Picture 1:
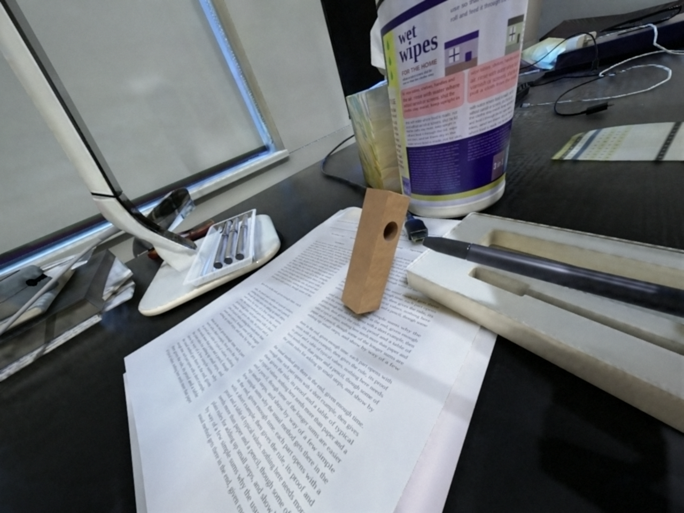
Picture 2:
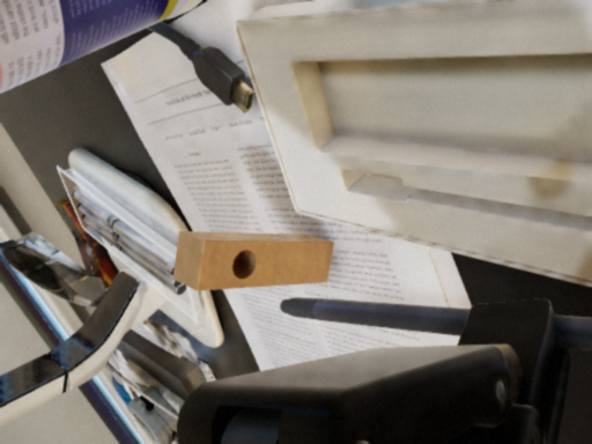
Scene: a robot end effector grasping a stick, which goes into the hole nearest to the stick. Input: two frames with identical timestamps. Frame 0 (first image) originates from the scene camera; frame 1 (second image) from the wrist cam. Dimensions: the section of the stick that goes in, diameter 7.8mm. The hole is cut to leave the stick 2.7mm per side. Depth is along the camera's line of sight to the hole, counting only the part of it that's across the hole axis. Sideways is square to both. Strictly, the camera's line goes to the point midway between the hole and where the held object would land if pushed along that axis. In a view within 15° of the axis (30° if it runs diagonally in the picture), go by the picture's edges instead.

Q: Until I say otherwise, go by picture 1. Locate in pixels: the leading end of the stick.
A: (422, 240)
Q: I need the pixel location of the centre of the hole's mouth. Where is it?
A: (390, 231)
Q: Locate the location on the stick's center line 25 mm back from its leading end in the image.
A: (477, 253)
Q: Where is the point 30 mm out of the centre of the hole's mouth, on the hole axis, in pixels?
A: (432, 244)
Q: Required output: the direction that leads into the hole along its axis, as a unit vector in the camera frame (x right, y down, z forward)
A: [-0.59, -0.32, 0.74]
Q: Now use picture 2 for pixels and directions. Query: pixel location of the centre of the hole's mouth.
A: (244, 264)
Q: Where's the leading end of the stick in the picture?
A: (283, 305)
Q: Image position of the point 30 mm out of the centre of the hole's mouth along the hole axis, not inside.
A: (290, 282)
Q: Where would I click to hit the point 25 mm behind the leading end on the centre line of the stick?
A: (327, 309)
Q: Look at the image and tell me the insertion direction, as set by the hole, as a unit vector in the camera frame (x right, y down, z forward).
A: [-0.69, -0.19, 0.70]
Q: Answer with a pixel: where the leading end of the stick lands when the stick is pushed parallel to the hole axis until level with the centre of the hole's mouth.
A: (238, 286)
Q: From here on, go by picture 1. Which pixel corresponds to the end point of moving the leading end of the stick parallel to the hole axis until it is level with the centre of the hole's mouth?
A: (381, 227)
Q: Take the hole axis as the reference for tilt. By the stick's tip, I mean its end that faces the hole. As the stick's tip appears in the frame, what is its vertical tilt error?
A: Tip tilted down
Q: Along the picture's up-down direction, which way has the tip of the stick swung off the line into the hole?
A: Downward
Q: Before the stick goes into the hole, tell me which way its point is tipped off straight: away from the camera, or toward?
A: Toward
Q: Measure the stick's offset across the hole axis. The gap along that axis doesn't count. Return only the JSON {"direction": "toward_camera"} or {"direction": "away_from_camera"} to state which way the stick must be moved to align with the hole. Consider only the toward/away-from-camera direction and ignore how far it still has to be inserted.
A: {"direction": "away_from_camera"}
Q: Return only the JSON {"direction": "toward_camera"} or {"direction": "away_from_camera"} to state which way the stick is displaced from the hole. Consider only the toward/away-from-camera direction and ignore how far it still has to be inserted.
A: {"direction": "toward_camera"}
